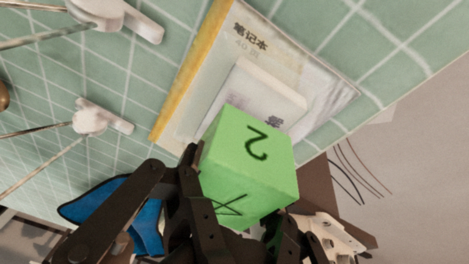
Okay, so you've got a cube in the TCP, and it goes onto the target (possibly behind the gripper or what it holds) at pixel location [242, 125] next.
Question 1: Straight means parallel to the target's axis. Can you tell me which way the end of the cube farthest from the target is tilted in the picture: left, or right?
Right
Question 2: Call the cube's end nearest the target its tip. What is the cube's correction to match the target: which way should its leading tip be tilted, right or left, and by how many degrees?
Right, 2 degrees
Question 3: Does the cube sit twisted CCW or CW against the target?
It sits twisted 3° CW.
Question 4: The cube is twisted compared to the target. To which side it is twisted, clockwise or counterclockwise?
Clockwise
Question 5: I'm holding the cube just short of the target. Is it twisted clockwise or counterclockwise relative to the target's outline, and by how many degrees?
Clockwise, 3 degrees.
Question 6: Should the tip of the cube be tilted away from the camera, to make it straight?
No
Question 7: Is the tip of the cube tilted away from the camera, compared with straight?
Yes
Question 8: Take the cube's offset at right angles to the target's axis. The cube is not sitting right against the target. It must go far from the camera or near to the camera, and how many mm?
Near to the camera, by 11.8 mm.
